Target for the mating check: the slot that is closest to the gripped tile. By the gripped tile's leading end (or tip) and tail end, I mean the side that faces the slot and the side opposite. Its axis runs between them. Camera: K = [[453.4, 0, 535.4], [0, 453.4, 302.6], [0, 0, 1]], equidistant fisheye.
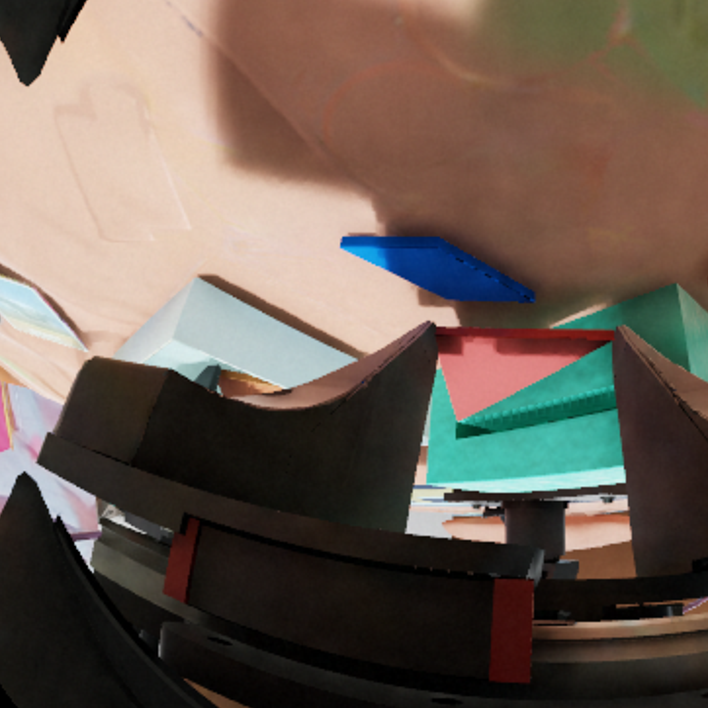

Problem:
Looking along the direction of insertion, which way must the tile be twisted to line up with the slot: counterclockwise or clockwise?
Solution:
clockwise
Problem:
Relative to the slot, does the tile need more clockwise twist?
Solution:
Yes.
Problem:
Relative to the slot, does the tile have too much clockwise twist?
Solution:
No.
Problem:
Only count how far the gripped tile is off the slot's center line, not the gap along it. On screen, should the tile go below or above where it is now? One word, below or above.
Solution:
below
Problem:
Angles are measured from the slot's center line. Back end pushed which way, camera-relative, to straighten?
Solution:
Toward the camera.
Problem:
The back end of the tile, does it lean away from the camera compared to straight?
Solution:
Yes
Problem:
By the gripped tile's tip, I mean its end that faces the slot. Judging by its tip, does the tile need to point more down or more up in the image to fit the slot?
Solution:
up
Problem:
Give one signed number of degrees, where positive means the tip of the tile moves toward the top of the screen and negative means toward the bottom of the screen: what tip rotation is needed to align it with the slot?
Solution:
8
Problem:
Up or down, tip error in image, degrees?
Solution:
Down 8°
